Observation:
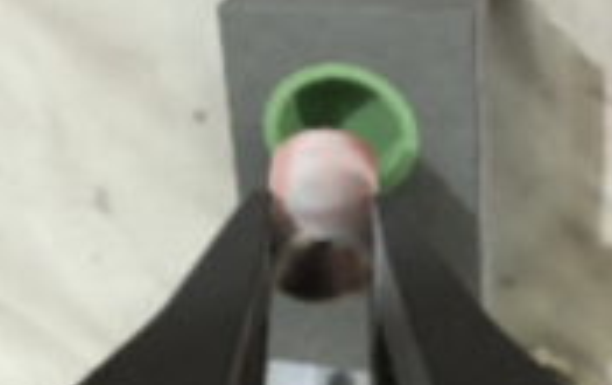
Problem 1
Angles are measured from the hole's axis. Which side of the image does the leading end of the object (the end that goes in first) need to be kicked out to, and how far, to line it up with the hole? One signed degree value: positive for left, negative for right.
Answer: -17°
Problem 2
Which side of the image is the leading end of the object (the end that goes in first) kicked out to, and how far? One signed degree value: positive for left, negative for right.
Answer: 17°
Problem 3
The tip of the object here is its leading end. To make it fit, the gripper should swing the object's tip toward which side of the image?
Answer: Right
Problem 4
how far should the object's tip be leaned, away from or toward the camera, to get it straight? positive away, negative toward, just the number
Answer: +10°
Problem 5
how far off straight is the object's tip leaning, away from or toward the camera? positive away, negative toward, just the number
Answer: -10°
